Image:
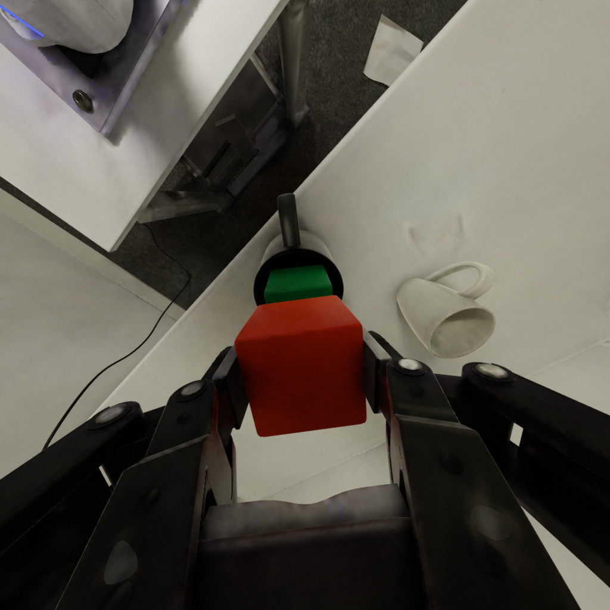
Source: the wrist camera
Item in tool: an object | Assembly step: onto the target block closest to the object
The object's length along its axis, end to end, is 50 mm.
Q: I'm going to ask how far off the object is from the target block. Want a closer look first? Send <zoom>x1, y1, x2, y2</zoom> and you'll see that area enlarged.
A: <zoom>180, 210, 430, 460</zoom>
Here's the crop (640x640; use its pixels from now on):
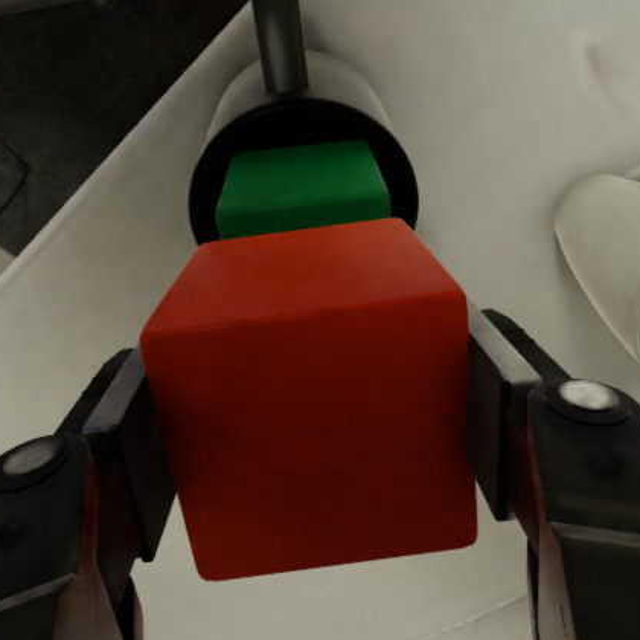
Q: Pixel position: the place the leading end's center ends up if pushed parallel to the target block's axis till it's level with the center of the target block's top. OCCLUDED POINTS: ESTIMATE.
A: (310, 267)
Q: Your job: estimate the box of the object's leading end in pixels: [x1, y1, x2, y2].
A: [199, 215, 415, 413]
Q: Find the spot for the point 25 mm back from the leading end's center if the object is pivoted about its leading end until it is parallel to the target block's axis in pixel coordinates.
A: (318, 393)
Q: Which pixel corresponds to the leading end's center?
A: (313, 319)
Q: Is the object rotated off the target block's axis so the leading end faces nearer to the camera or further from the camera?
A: Further
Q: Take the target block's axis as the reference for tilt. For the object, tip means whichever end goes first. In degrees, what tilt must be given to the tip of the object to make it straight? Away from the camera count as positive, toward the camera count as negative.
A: -14°
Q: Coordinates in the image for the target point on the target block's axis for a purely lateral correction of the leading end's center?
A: (314, 329)
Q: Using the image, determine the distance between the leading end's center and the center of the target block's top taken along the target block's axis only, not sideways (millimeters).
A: 25
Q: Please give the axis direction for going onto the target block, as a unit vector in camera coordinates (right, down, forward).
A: [-0.05, -0.50, 0.87]
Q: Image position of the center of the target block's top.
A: (311, 276)
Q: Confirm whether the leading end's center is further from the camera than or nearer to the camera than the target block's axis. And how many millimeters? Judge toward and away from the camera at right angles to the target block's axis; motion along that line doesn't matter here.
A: 3 mm nearer
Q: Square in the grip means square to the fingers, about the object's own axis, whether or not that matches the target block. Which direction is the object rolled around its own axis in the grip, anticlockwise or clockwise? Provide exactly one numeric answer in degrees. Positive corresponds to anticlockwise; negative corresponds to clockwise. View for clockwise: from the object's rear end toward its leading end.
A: 1
